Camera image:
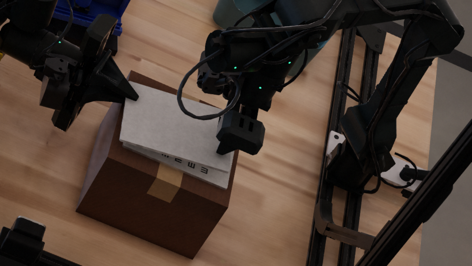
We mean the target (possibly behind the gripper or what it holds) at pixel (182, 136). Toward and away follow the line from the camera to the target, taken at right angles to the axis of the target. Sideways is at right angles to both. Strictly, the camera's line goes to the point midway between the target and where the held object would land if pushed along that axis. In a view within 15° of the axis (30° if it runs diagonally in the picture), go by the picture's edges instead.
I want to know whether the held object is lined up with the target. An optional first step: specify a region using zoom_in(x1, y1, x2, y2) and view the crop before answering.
zoom_in(30, 16, 280, 266)
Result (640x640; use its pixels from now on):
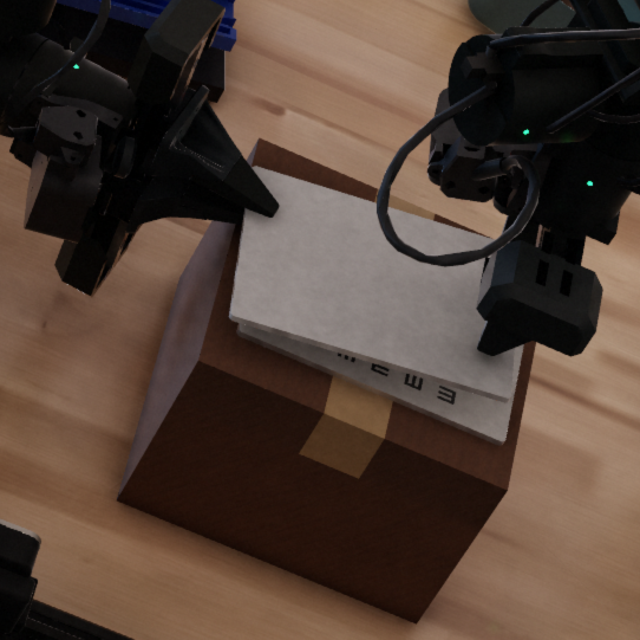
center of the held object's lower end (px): [377, 285]
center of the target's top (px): [390, 308]
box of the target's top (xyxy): [237, 176, 536, 443]
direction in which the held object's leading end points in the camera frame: [-0.34, 0.69, 0.63]
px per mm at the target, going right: 1.8
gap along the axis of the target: 21 mm
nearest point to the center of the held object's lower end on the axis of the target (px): [405, 284]
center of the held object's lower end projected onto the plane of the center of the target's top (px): [363, 309]
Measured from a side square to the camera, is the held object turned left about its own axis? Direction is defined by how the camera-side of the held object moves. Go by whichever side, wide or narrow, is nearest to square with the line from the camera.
no
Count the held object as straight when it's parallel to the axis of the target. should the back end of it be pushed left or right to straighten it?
right
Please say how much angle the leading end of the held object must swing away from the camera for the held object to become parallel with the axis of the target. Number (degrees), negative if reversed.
2
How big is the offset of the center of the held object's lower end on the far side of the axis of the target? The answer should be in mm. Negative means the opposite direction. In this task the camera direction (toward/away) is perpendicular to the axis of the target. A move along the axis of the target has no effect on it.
-12
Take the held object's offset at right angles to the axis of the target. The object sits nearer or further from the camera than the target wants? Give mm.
Nearer, 12 mm.
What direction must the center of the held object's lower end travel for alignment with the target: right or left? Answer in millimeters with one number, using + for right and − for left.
13
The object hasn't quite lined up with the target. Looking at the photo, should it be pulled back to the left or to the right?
It should be pulled back to the right.
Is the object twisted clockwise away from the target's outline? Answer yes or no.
No
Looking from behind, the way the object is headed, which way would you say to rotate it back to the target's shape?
Clockwise.
